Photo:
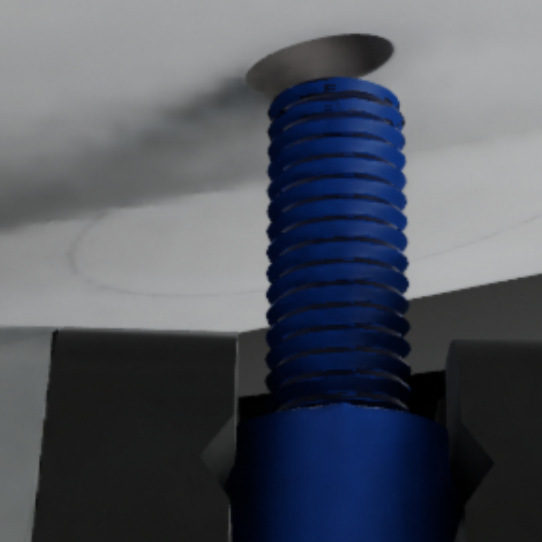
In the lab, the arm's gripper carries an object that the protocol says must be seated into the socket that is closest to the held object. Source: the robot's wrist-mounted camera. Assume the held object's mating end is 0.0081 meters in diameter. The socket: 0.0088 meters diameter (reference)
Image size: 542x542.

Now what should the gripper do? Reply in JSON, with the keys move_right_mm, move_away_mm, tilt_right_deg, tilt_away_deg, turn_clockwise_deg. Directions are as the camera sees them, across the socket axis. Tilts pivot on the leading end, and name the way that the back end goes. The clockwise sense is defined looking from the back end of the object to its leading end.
{"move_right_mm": -0.4, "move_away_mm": 0.2, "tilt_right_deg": 11, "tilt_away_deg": 9, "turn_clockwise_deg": 0}

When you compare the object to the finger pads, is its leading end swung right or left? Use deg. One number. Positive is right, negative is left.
-1

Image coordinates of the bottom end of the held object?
(336, 108)

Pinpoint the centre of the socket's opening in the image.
(319, 66)

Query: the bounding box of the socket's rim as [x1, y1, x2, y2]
[246, 37, 391, 95]

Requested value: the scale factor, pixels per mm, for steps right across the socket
16.5

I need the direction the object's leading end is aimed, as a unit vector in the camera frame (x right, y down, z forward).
[0.00, -0.89, 0.45]

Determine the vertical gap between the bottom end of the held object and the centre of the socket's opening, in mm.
2.9 mm

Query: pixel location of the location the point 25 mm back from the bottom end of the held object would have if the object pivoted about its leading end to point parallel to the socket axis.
(431, 524)

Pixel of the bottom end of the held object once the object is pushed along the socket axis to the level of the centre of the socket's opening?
(326, 64)
